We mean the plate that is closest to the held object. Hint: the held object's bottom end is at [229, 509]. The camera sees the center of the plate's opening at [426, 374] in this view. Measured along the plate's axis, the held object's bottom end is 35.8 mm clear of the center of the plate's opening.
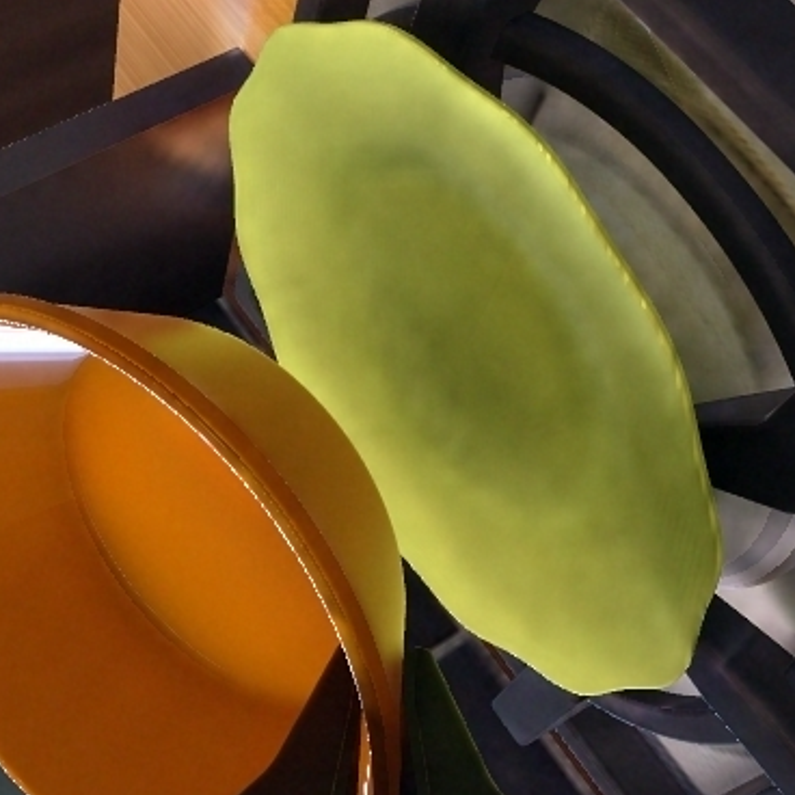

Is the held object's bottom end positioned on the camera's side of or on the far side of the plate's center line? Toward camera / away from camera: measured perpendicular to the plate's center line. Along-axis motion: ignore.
camera's side
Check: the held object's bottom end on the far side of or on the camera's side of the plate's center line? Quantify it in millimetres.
3.6 mm to the camera's side
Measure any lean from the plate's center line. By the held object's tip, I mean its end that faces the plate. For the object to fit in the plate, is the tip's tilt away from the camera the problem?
Yes
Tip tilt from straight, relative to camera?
20° away from the camera.
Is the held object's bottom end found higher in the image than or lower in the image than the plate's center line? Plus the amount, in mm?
2.9 mm lower
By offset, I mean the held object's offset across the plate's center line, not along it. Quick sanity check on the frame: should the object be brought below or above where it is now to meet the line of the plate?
Above
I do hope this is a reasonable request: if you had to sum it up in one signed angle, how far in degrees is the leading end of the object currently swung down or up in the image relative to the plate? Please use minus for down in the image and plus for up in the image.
+8°
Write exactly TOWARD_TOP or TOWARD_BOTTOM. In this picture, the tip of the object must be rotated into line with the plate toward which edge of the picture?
TOWARD_BOTTOM
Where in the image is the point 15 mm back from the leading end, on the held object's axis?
[152, 574]
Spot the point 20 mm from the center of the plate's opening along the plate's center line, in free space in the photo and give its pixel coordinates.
[310, 438]
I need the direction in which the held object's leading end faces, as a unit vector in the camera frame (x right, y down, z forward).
[0.60, -0.41, 0.68]
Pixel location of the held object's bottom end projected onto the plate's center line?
[211, 493]
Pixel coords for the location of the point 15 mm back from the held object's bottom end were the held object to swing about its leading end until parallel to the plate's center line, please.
[127, 567]
